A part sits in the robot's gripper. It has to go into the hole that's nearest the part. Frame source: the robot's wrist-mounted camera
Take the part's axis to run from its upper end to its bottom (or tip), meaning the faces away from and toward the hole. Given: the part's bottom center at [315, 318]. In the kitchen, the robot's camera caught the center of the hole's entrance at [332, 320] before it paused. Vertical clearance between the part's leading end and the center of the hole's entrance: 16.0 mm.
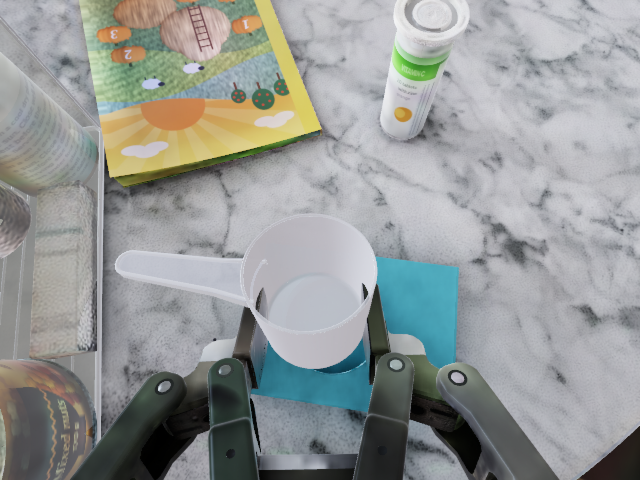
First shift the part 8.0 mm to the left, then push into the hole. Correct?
No. That move goes the wrong way. Swing the part's upper end 14 degrees toward the bottom of the picture, pivoting on its bottom. Shift the part 8.0 mm to the right. Then guide it straight in.
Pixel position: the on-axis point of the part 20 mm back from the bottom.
[312, 300]
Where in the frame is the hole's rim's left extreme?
[281, 320]
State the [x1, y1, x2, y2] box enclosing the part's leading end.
[265, 273, 365, 369]
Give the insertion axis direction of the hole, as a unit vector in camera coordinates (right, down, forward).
[0.03, 0.31, 0.95]
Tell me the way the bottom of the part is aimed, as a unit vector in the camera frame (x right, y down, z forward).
[0.04, 0.53, 0.85]
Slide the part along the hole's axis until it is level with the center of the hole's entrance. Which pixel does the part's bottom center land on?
[316, 322]
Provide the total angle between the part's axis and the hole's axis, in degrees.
14
